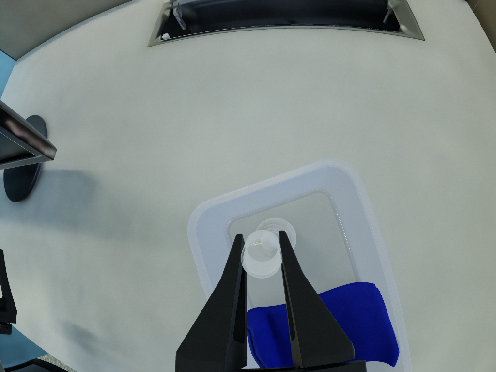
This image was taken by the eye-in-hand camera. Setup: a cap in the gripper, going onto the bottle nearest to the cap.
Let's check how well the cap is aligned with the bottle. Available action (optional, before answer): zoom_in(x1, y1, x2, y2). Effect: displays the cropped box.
zoom_in(220, 180, 320, 280)
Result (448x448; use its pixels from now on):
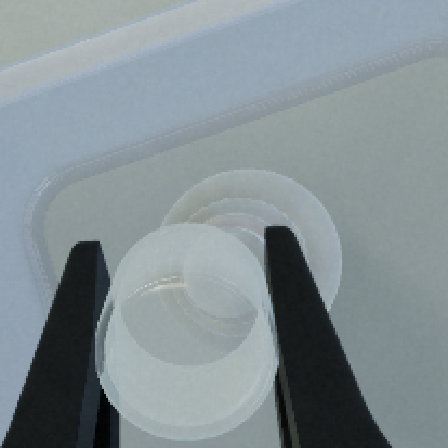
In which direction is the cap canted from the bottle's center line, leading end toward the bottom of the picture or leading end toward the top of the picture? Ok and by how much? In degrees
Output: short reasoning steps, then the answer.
Leading end at (189, 298)
20 mm back along its center line: (187, 340)
If it were straight, that would be at (170, 309)
The difference has a component of 31.9 px toward the bottom of the picture
At about 8.29 px/mm, that's 31.9 / 8.29 = 3.8 mm
Its back end leans asin(3.8 / 20) = 11° that way, so its leading end points toward the top of the picture
So: 11° up
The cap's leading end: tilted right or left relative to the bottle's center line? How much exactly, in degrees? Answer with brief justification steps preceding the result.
Leading end at (189, 298)
20 mm back along its center line: (187, 340)
If it were straight, that would be at (170, 309)
The difference has a component of 16.5 px right
At about 8.32 px/mm, that's 16.5 / 8.32 = 2.0 mm
Its back end leans asin(2.0 / 20) = 6° that way, so its leading end points left
So: 6° left
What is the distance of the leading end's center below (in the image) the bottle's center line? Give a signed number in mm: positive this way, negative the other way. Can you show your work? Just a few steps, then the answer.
Leading end at (189, 298), bottle at (227, 272)
Gap along the axis ≈ 12.4 mm
Pushed straight on, it lands at (199, 293)
Its miss has a component of 21.0 px toward the bottom of the picture
Scale that way ≈ 6.73 px/mm
Offset = 21.0 / 6.73 = 3.1 mm
So: 3.1
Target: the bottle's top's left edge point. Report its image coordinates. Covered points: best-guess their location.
(181, 272)
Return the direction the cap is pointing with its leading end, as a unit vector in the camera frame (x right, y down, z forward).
[0.07, -0.01, 1.00]
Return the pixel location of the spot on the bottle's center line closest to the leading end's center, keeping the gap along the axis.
(220, 276)
